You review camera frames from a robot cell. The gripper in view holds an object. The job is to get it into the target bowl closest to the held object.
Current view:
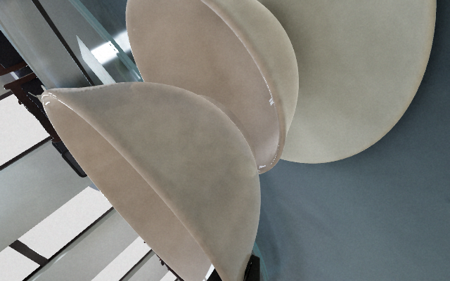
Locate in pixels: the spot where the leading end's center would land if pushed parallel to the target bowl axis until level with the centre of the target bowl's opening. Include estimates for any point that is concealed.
(224, 130)

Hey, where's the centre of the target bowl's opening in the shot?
(194, 94)

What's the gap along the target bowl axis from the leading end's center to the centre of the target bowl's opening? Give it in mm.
5.4 mm

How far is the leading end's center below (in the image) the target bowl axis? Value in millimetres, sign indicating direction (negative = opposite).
24.7

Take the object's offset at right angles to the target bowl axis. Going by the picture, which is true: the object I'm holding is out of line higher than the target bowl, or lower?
lower

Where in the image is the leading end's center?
(217, 136)

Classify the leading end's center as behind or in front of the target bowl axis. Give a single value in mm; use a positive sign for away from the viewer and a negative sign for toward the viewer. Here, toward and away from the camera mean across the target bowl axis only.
-1.0

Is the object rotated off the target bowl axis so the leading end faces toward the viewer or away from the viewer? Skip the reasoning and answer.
Away

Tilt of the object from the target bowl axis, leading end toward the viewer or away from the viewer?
Away

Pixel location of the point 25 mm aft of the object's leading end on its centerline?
(183, 166)

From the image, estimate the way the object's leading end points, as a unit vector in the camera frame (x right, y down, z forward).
[0.64, -0.57, 0.51]

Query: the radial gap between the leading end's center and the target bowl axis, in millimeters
24.8

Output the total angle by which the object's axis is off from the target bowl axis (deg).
5
